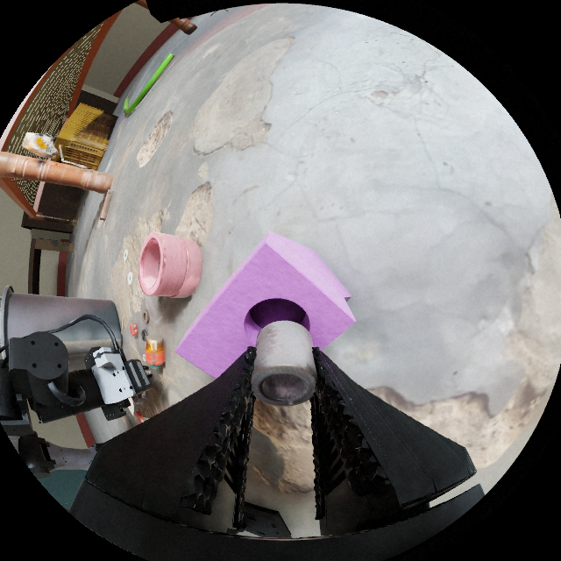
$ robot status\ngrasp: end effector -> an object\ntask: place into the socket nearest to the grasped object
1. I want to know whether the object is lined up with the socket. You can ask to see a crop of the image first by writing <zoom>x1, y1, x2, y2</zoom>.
<zoom>190, 260, 340, 410</zoom>
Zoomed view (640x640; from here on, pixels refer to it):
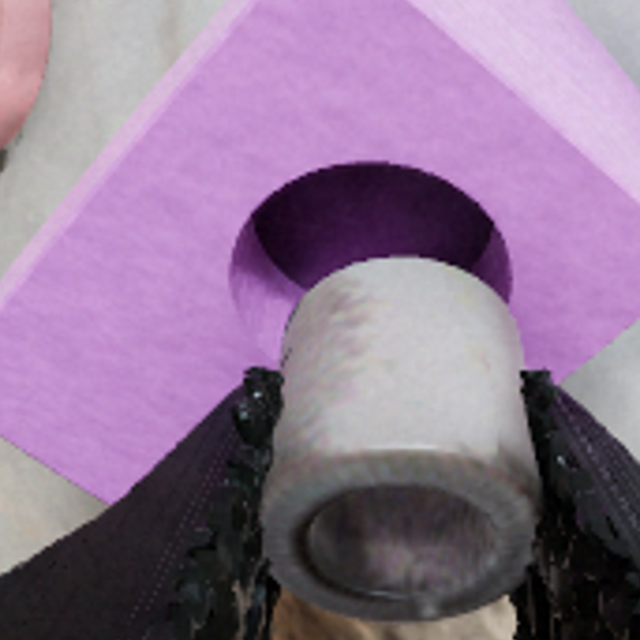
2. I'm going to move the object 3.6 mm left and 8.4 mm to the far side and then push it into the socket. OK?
Not yet. That move goes the wrong way. Move the object 3.6 mm left and 8.4 mm to the near side. Then slide it straight in.
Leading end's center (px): (401, 351)
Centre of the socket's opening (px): (370, 287)
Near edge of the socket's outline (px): (370, 161)
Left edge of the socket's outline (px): (229, 283)
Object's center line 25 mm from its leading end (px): (401, 514)
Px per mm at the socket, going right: 8.9
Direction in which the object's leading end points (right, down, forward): [0.01, -0.40, 0.92]
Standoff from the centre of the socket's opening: 1.1 mm
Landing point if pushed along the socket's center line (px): (401, 345)
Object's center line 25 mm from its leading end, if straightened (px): (402, 512)
